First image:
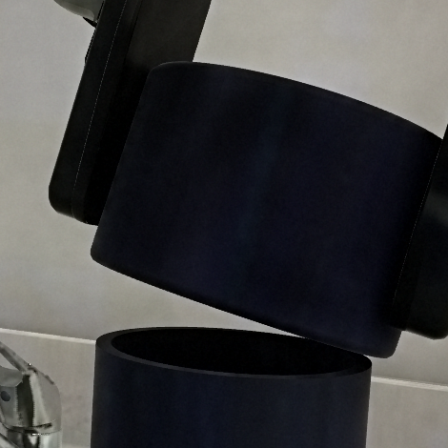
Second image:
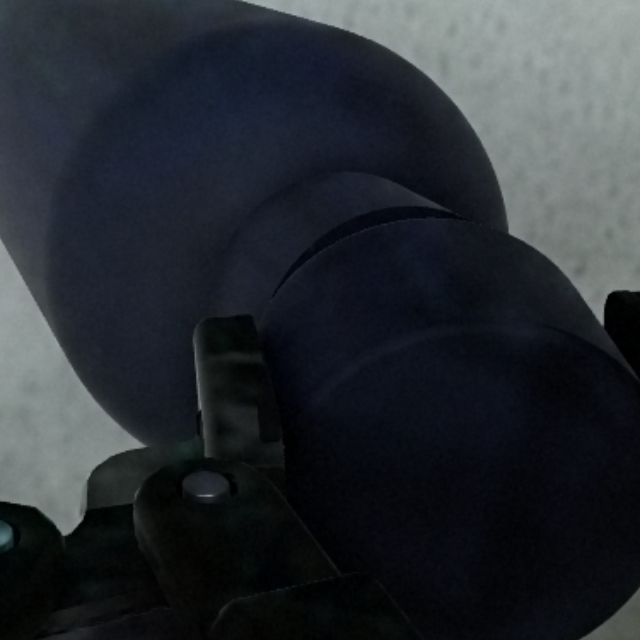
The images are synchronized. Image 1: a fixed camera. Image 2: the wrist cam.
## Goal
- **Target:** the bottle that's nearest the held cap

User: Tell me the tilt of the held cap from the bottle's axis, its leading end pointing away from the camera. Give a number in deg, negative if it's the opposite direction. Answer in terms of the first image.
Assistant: -5
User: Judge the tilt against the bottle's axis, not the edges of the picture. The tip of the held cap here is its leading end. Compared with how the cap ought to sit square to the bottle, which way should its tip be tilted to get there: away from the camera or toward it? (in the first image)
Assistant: Away from the camera
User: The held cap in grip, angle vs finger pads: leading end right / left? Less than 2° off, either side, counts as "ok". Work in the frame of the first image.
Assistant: ok
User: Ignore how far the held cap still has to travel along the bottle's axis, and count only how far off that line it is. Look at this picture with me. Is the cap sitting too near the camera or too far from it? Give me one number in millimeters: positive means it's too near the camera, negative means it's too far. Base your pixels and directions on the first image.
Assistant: -1.8 mm
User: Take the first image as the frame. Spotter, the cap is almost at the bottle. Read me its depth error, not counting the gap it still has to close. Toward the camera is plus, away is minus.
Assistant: -1.8 mm
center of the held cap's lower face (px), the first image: [235, 307]
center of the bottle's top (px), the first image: [230, 349]
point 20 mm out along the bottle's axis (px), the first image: [240, 200]
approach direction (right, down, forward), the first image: [-0.05, 1.00, 0.07]
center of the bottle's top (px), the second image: [398, 349]
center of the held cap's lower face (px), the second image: [419, 377]
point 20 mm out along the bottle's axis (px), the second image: [471, 407]
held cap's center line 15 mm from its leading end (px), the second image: [445, 444]
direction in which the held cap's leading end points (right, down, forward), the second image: [0.01, -0.32, 0.95]
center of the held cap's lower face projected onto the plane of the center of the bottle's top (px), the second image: [400, 362]
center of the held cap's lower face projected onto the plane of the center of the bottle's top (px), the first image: [232, 346]
